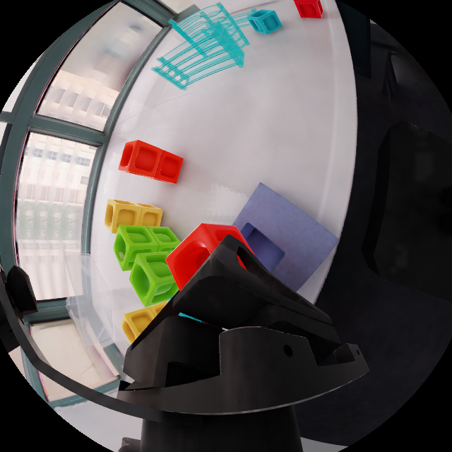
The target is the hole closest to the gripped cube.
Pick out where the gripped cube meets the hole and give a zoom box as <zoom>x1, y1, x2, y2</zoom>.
<zoom>160, 170, 330, 340</zoom>
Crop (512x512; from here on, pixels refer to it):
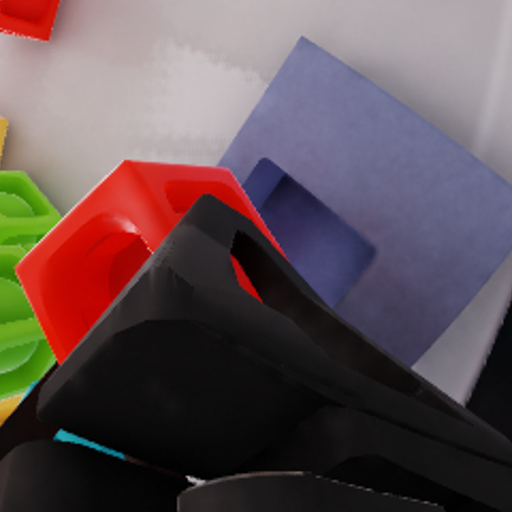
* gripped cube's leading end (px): (212, 277)
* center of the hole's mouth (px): (275, 259)
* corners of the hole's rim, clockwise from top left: (263, 154), (379, 250), (285, 361), (186, 265)
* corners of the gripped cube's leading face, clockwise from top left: (124, 252), (229, 164), (319, 306), (196, 380)
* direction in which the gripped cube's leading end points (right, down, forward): [0.52, 0.04, 0.86]
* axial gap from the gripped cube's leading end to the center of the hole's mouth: 24.2 mm
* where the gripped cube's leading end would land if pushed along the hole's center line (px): (251, 266)

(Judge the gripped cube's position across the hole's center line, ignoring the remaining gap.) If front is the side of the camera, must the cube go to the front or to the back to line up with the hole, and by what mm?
To the front, 8.6 mm.

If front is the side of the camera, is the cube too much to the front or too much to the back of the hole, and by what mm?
Too much to the back, 8.6 mm.

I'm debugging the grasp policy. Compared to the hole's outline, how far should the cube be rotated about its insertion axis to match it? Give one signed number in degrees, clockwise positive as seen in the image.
-16.7°

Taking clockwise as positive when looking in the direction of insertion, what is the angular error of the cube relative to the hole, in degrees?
16.7°
